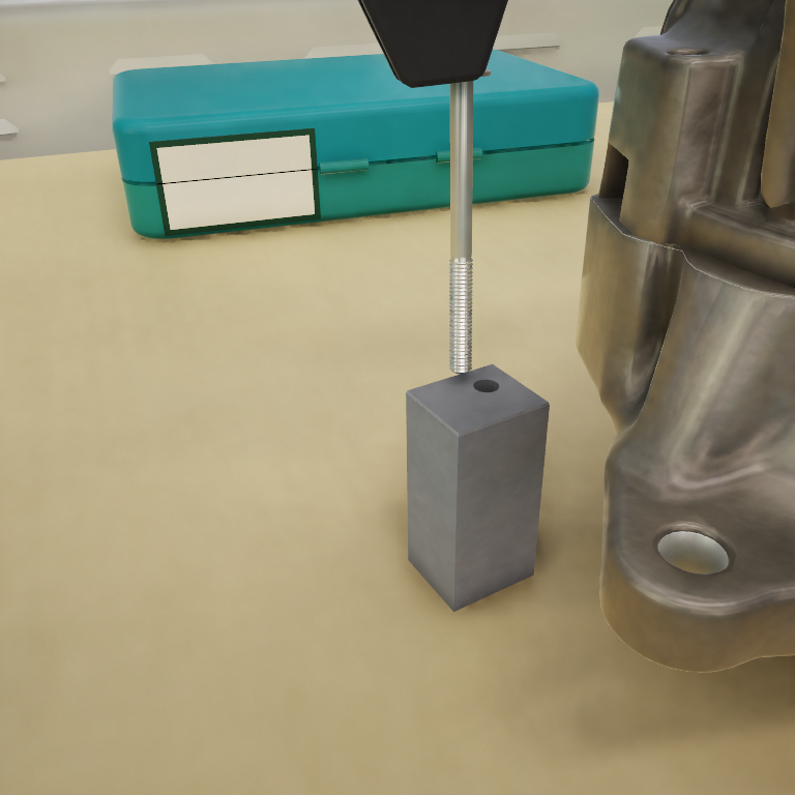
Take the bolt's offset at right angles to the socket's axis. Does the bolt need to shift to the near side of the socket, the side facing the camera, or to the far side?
near
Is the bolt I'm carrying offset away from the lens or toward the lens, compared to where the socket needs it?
It's offset away from the lens.
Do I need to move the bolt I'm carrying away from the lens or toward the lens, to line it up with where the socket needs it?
I need to move it toward the lens.
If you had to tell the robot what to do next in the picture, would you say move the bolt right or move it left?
I'd say move it right.
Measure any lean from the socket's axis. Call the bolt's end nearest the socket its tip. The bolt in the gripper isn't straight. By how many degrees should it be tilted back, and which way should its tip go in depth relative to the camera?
6°, tip away from the camera
